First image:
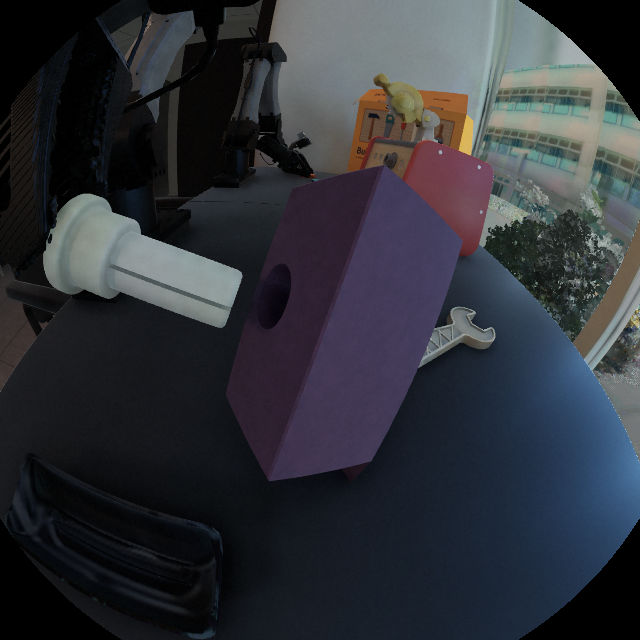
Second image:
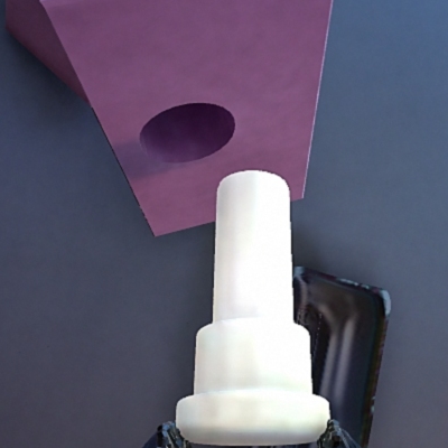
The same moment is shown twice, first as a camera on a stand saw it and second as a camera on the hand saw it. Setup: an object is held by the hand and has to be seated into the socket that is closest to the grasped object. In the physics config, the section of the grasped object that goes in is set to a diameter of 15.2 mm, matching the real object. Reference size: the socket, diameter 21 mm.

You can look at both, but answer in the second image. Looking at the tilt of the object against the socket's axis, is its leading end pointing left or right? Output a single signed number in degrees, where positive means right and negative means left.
15

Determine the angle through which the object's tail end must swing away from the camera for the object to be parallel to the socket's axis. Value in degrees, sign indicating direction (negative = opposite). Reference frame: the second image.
4

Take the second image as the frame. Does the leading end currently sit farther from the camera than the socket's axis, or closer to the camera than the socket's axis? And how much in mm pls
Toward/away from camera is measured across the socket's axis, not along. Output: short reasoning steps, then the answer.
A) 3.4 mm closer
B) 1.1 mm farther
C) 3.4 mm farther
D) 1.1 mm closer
The second image: leading end at (253, 187), socket at (188, 135)
The first image: leading end at (233, 300), socket at (272, 296)
Let g be the gap along the axis, d the offset away from the second image's camera, and s the offset to the right in the second image
s ≈ 10.1 mm
In the second image it looks 13.9 mm out along the axis: 0.82 g + 0.57 d - 0.03 s = 13.9
In the first image it looks 3.8 mm across the axis (down is positive): 1.0 d + 0.04 s = 3.8
Solving: g = 15.0 mm, d = 3.4 mm
=> C
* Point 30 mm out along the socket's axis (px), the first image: (177, 269)
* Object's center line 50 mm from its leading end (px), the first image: (73, 241)
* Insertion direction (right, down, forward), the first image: [0.78, 0.20, 0.59]
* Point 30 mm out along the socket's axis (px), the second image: (222, 259)
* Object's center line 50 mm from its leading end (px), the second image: (253, 436)
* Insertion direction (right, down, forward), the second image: [-0.28, -0.89, 0.37]
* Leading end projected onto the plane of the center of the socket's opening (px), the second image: (235, 130)
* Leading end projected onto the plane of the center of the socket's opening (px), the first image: (283, 313)

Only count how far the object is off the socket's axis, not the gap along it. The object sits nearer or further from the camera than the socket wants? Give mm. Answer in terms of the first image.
Nearer, 9.9 mm.

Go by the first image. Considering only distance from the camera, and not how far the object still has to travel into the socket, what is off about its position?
It is too close to the camera
